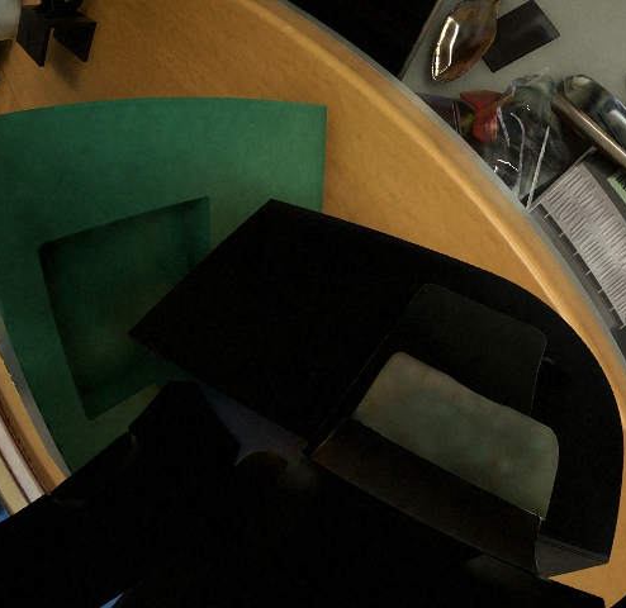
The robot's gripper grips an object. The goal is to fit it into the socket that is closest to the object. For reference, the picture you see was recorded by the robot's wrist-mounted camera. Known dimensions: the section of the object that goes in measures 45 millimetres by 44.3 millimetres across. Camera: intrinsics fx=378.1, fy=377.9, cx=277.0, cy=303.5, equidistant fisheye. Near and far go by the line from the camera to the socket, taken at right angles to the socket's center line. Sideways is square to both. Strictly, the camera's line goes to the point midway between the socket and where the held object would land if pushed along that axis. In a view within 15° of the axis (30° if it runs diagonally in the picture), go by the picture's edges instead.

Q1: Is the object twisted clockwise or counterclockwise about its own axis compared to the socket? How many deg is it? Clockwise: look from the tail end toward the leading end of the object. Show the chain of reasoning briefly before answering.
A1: Across its leading end, its midline runs from [161, 398] to [272, 268]
Matched to the socket, that would run from [154, 377] to [272, 289]
So it's rolled about 18° counterclockwise
Answer: Counterclockwise, 18°
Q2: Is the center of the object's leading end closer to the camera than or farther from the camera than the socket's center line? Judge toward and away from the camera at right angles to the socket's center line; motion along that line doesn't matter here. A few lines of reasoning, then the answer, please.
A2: Leading end at [223, 325], socket at [145, 306]
Gap along the axis ≈ 16.9 mm
Pushed straight in, it lands at [177, 303]
Its miss has a component of 27.1 px farther from the camera
Scale that way ≈ 2.95 px/mm
Offset = 27.1 / 2.95 = 9.2 mm
Answer: Farther
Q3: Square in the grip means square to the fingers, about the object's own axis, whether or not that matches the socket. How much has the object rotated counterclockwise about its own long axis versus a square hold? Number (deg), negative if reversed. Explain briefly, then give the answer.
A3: Across its leading end, its midline runs from [161, 398] to [272, 268]
Square in the fingers, that would run from [158, 391] to [273, 275]
So it's rolled about 7° counterclockwise
Answer: 7
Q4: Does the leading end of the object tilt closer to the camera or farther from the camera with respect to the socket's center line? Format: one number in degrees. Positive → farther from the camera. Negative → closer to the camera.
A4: -10
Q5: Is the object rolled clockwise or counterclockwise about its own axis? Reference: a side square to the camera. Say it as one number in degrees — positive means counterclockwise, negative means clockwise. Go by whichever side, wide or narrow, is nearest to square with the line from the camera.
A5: -31
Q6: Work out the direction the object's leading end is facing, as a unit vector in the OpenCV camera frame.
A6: [-0.86, -0.35, 0.37]
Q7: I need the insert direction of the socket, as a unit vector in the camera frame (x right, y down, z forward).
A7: [-0.79, -0.30, 0.53]
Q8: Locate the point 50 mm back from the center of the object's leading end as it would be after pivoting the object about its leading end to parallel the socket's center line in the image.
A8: [433, 418]
